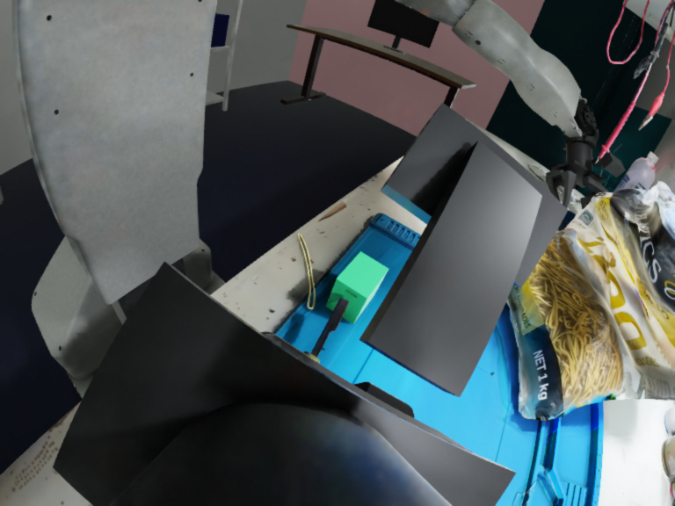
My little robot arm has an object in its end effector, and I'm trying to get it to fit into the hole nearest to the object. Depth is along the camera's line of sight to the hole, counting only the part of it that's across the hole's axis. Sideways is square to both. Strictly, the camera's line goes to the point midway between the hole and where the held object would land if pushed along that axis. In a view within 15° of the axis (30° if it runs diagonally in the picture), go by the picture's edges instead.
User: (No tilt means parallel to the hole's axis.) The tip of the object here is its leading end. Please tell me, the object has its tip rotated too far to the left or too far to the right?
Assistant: Too far to the left.
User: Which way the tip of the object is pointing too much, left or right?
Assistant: It points too much to the left.
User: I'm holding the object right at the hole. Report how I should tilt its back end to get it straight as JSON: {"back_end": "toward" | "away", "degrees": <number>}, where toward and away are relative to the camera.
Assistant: {"back_end": "toward", "degrees": 6}
